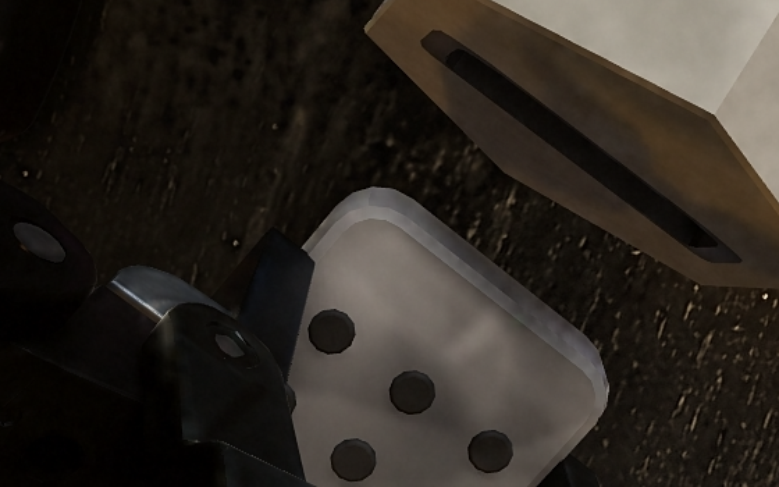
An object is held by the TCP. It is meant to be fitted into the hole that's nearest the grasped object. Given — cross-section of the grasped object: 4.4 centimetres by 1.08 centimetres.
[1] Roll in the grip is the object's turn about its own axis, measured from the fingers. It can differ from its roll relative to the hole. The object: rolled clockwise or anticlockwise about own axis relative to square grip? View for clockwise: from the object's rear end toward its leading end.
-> Anticlockwise

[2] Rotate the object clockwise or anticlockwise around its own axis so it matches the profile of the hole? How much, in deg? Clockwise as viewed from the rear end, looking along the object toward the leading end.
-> Clockwise, 1 deg

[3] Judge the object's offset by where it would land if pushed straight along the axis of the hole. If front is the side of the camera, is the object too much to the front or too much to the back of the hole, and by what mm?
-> Too much to the front, 1.9 mm.

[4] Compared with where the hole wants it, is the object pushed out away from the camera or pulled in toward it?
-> Pulled in

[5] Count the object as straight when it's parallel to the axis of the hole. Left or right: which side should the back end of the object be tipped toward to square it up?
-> Right

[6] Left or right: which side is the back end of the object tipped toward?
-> Left

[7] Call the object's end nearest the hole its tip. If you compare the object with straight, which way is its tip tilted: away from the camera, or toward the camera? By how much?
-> Toward the camera, 21 degrees

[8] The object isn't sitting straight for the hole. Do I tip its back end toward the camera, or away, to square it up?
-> Toward

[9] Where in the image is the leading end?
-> (501,275)

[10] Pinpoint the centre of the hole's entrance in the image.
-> (582,152)

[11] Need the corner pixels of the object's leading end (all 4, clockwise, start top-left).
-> (388,175), (607,348), (616,377), (383,193)

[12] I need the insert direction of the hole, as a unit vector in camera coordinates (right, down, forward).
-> [0.54, -0.80, 0.24]

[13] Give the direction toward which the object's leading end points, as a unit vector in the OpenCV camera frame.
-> [0.64, -0.75, -0.13]

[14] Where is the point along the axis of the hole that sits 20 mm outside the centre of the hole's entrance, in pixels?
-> (502,274)

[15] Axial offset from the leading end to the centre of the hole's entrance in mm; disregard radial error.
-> 20.4 mm

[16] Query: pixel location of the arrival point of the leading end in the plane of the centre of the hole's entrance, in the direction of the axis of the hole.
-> (584,149)

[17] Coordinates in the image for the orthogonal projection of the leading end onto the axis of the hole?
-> (500,277)
